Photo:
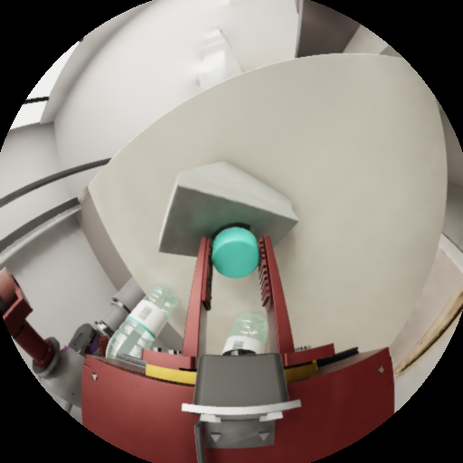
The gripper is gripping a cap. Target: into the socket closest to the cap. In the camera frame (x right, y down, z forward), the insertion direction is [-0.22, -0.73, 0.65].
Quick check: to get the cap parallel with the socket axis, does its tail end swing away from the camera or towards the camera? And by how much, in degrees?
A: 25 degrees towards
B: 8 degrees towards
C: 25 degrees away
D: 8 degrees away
C
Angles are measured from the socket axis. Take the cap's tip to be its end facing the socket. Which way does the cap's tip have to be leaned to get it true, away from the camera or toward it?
Toward
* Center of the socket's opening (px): (232, 238)
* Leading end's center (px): (235, 247)
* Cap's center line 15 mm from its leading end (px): (235, 259)
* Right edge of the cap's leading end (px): (257, 242)
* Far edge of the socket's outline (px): (236, 251)
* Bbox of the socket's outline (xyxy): [210, 222, 254, 252]
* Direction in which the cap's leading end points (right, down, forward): [-0.01, -0.42, 0.91]
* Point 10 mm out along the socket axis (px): (235, 249)
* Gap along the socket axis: 9.1 mm
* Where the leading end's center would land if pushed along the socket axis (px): (232, 238)
